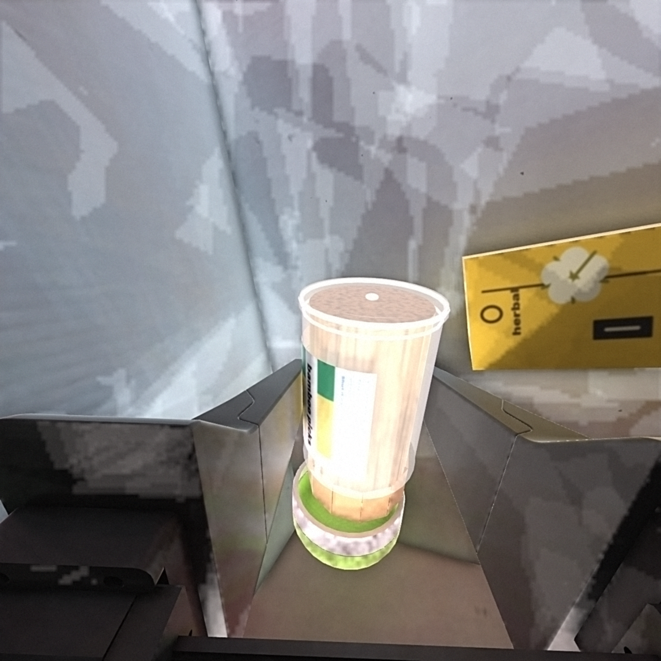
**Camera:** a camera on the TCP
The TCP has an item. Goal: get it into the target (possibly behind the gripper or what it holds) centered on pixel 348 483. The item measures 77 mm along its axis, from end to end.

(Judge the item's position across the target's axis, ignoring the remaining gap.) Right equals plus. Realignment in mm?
-2.6 mm

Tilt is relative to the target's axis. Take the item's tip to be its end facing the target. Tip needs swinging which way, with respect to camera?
Toward the camera.

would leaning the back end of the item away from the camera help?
yes

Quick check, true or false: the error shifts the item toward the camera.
False

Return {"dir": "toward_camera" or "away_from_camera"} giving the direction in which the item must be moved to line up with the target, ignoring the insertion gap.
{"dir": "toward_camera"}
